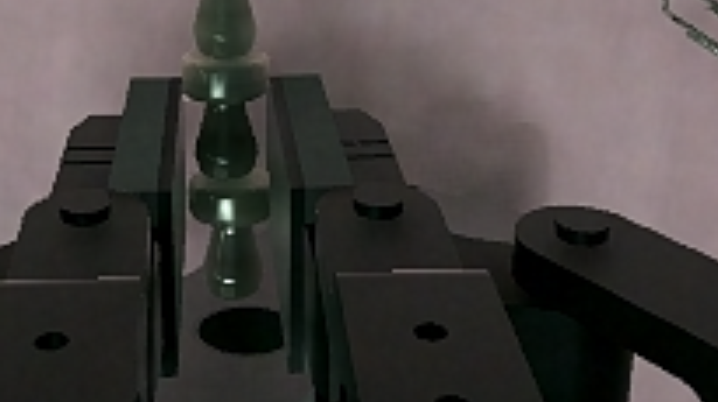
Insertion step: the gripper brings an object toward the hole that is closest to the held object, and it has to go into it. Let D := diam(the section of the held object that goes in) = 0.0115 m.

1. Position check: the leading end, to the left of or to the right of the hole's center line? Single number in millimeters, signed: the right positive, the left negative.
-2
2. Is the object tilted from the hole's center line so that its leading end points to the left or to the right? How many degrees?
1 deg right
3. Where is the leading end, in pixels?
(233, 291)
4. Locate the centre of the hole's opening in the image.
(247, 329)
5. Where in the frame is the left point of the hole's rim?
(197, 329)
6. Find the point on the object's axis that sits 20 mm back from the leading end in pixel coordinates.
(231, 148)
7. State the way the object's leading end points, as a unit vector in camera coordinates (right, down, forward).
[0.01, 0.97, 0.22]
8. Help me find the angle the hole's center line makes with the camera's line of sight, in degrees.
62
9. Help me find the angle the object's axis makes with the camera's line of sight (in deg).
66
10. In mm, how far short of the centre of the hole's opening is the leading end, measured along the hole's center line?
6 mm
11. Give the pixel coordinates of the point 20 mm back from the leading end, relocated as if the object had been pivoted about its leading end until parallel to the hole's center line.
(234, 150)
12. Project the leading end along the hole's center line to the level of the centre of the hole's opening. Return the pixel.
(233, 329)
